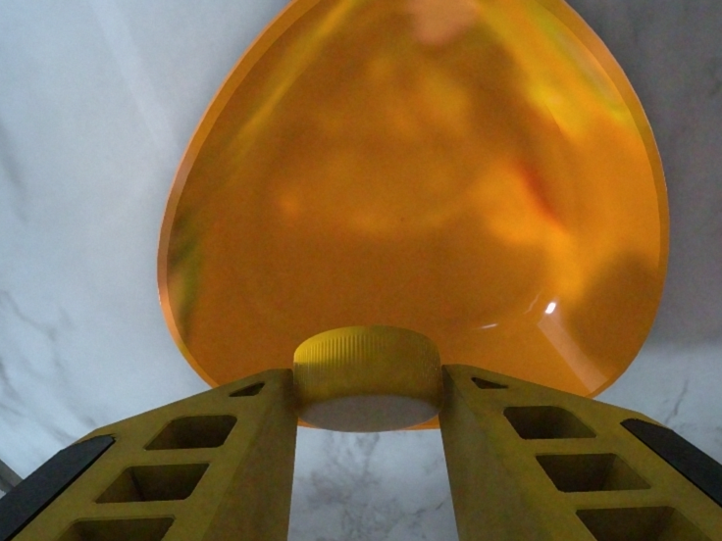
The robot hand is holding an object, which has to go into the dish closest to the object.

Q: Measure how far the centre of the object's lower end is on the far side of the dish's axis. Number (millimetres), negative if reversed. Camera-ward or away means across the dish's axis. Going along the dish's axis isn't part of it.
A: 10.8

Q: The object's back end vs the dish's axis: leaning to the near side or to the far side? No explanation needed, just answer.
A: far side
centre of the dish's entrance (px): (422, 288)
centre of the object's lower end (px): (367, 357)
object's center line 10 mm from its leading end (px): (368, 404)
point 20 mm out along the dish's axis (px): (436, 355)
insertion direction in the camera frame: [-0.02, -0.57, 0.82]
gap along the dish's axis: 7.8 mm
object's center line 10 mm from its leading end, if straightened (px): (368, 394)
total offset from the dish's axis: 17.0 mm
